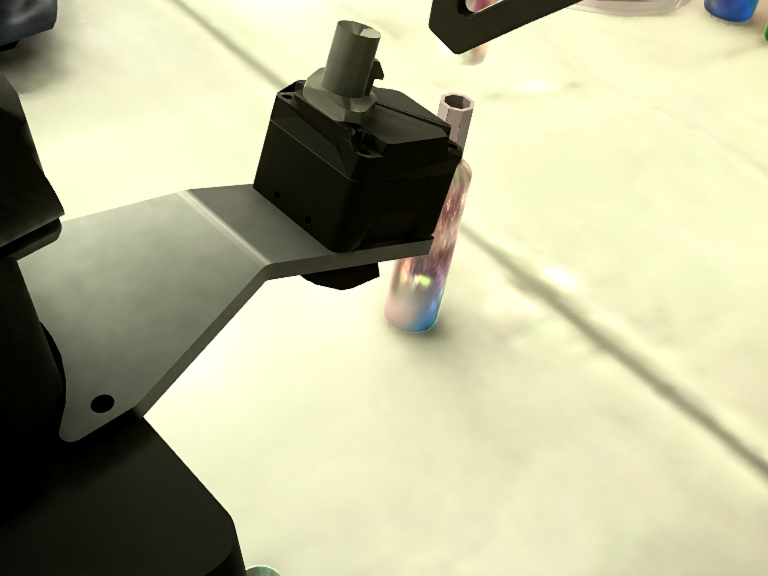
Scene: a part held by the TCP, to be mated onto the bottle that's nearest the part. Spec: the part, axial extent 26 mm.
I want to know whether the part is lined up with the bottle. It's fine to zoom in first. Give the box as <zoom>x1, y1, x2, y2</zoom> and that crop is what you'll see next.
<zoom>370, 0, 540, 170</zoom>
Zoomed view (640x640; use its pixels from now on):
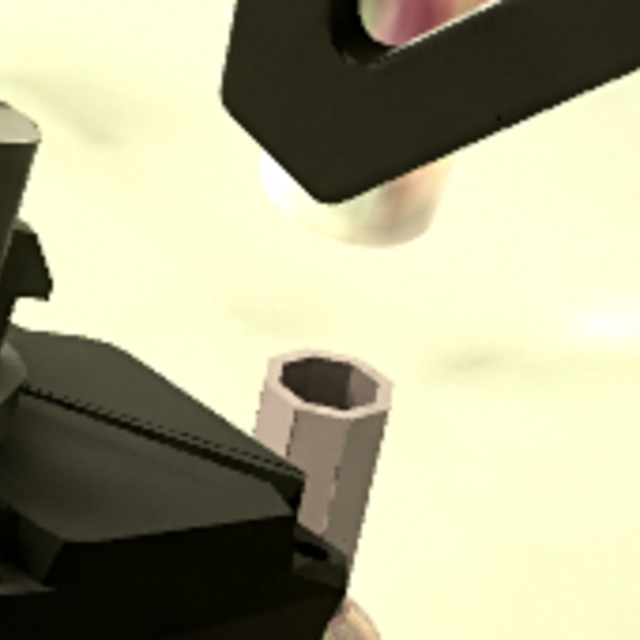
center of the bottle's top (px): (329, 383)
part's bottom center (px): (343, 201)
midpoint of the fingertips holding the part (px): (324, 119)
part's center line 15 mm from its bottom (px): (396, 59)
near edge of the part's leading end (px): (333, 245)
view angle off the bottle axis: 61.4°
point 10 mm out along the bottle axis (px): (350, 288)
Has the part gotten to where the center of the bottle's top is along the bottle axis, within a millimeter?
no
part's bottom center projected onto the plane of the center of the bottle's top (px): (311, 351)
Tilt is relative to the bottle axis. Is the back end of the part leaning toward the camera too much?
Yes
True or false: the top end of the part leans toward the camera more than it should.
True
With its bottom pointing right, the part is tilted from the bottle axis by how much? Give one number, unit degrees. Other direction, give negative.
-7.2
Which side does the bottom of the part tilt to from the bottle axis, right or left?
left
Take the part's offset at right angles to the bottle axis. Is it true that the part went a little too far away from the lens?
Yes
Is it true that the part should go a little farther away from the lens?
No
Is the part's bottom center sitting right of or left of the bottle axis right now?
left
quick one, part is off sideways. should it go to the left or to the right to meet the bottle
to the right
